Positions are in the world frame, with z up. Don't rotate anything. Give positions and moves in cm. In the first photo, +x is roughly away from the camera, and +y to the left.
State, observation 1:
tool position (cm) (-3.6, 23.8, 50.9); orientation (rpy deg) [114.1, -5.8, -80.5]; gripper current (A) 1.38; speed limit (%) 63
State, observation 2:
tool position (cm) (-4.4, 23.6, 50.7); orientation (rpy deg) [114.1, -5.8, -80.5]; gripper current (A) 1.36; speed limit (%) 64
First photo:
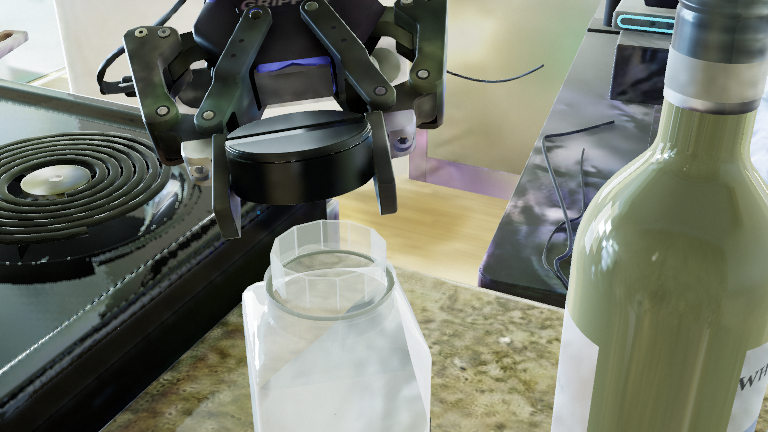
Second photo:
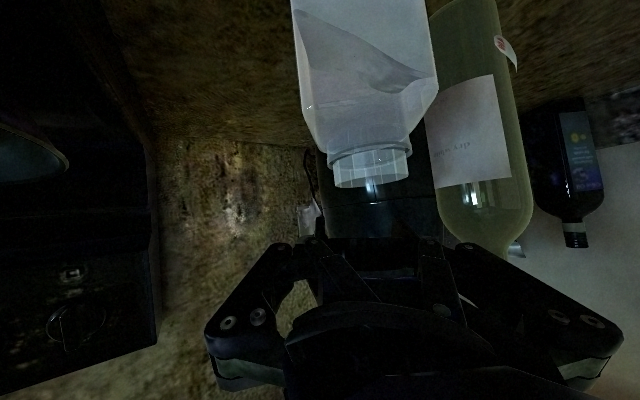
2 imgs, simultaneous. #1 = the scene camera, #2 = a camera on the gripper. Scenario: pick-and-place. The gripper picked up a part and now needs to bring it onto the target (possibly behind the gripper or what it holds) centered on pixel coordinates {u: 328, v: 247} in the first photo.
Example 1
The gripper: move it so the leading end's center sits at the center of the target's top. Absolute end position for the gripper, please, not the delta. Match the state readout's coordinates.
(-3.1, 23.0, 46.8)
